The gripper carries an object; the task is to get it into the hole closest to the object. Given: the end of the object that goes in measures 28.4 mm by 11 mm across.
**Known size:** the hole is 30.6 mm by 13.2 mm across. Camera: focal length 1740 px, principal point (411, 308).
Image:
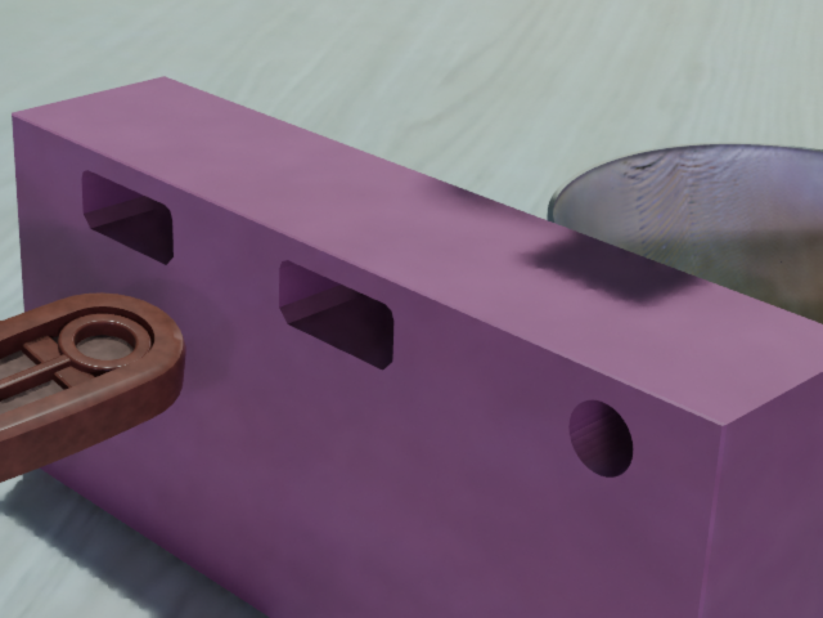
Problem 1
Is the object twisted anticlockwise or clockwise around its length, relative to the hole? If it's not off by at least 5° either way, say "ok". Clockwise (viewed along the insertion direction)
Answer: Clockwise
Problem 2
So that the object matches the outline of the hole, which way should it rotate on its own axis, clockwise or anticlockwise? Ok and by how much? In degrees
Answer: Anticlockwise, 12°
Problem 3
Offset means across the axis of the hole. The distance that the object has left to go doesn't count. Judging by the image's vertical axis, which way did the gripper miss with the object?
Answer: Up
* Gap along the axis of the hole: 27.2 mm
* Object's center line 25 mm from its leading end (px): (50, 381)
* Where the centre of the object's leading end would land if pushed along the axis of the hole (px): (282, 292)
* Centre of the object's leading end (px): (168, 333)
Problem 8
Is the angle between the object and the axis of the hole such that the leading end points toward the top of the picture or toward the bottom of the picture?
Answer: Up
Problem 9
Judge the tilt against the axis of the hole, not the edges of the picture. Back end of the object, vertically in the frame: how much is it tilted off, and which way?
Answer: 2°, down
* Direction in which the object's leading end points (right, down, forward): [0.71, -0.32, 0.63]
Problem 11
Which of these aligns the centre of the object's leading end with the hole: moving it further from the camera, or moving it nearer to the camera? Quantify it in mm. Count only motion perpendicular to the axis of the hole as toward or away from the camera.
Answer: Nearer, 12.4 mm
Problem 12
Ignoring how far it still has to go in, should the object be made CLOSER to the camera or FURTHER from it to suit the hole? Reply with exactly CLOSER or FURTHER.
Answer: CLOSER
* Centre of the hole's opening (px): (334, 314)
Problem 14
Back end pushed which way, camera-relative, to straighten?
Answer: Toward the camera.
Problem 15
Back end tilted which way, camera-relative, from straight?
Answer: Away from the camera.
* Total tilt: 3°
